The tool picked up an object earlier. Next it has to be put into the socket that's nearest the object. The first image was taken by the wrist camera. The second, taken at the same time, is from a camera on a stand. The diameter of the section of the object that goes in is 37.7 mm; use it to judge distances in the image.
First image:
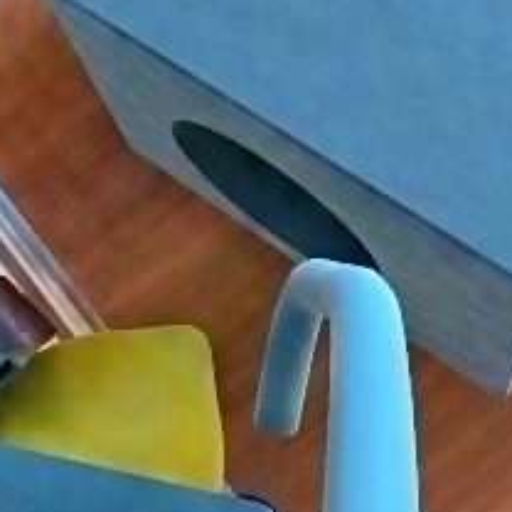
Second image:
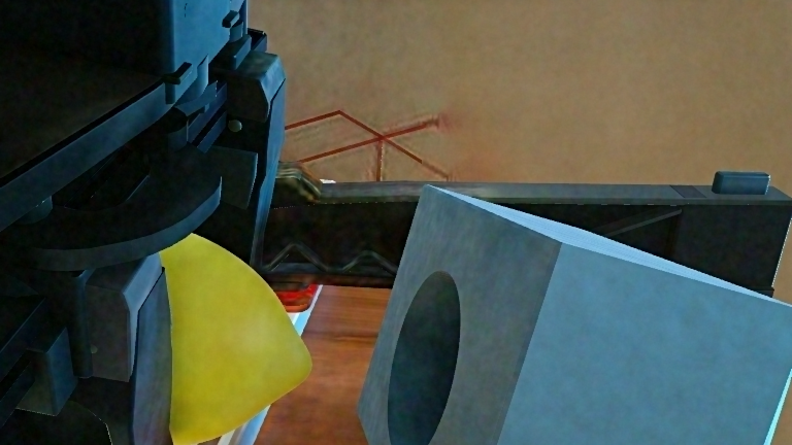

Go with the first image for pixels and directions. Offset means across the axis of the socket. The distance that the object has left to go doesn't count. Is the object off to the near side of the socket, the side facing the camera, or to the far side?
far
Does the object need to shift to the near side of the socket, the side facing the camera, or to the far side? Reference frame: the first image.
near
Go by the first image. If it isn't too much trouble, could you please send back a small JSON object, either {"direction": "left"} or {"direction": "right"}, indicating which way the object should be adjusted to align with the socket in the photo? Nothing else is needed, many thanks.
{"direction": "left"}
